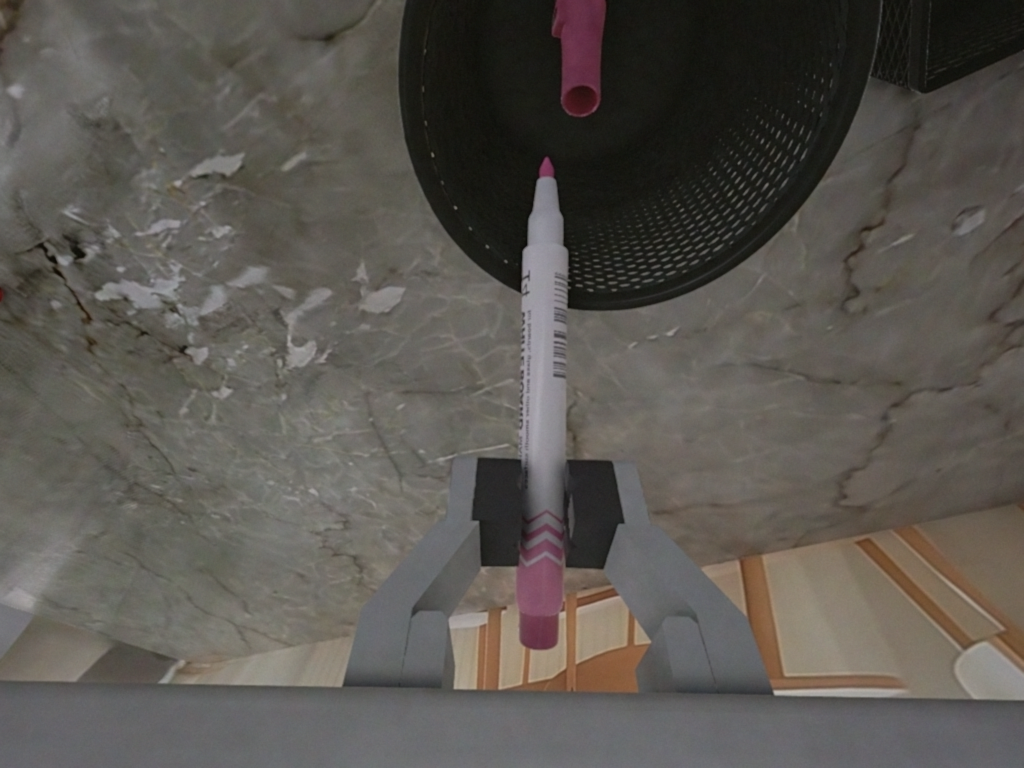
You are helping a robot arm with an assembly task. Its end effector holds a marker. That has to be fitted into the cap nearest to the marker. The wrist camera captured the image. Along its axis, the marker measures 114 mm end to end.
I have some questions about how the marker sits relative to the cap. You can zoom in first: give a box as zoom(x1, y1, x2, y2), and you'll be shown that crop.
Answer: zoom(370, 0, 680, 310)
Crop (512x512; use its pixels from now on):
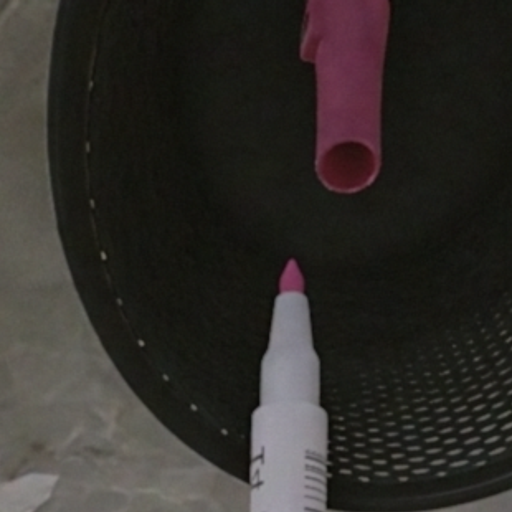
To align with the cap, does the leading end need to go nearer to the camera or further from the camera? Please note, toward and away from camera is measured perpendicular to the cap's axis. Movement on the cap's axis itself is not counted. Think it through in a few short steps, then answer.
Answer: Leading end at (292, 261), cap at (348, 166)
Gap along the axis ≈ 27.6 mm
Pushed straight in, it lands at (298, 124)
Its miss has a component of 43.7 px nearer to the camera
Scale that way ≈ 5.52 px/mm
Offset = 43.7 / 5.52 = 7.9 mm
So: Further
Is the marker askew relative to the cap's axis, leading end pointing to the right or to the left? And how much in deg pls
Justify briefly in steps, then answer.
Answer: Leading end at (292, 261)
30 mm back along its center line: (288, 454)
If it were straight, that would be at (284, 435)
The difference has a component of 3.0 px to the right
At about 7.04 px/mm, that's 3.0 / 7.04 = 0.4 mm
Its rear end leans asin(0.4 / 30) = 1° that way, so its leading end points to the left
So: Left, 1°
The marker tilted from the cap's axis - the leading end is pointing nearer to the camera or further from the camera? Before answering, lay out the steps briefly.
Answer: Leading end at (292, 261)
30 mm back along its center line: (288, 454)
If it were straight, that would be at (284, 435)
The difference has a component of 22.6 px further from the camera
At about 3.8 px/mm, that's 22.6 / 3.8 = 5.9 mm
Its rear end leans asin(5.9 / 30) = 11° that way, so its leading end points nearer to the camera
So: Nearer
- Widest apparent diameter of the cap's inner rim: 56 px
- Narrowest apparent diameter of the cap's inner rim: 48 px
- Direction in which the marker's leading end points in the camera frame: [0.02, -0.99, 0.11]
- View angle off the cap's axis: 41°
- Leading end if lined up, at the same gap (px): (346, 298)
